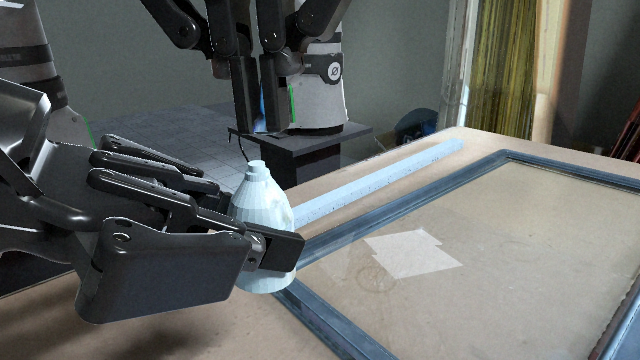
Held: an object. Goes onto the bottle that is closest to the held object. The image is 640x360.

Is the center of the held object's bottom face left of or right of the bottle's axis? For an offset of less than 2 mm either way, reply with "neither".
Right
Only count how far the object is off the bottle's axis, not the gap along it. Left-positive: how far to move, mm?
5.3 mm
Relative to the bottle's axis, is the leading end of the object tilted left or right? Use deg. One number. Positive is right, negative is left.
-5
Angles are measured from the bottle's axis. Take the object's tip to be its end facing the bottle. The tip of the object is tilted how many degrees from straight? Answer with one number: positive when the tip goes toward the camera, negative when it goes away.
+24°
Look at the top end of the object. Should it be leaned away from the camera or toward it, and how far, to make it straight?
Toward the camera, 24 degrees
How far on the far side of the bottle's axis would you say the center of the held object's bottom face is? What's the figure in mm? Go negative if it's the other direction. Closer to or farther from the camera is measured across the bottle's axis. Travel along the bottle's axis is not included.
4.2
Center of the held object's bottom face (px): x=264, y=132
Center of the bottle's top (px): x=256, y=163
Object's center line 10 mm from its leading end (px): x=264, y=113
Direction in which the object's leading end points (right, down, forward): [0.00, 1.00, -0.01]
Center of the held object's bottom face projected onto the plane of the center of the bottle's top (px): x=266, y=159
